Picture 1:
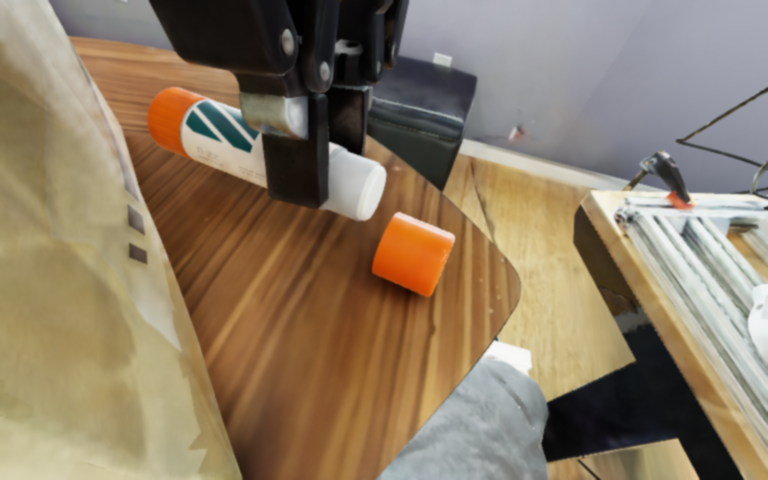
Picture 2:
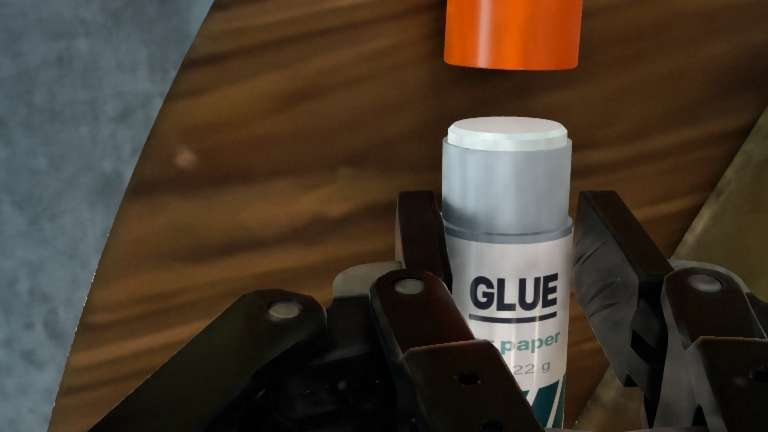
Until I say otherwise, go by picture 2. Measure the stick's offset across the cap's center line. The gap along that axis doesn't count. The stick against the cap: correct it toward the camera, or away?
away

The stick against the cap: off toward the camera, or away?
toward the camera

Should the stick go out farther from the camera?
Yes

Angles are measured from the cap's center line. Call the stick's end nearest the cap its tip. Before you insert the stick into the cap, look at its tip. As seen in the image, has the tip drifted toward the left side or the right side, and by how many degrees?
The left side, 2.0 degrees

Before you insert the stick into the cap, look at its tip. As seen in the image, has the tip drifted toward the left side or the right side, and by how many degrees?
The left side, 2.0 degrees

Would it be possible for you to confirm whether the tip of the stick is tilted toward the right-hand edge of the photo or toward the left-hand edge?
It is tilted toward the left-hand edge.
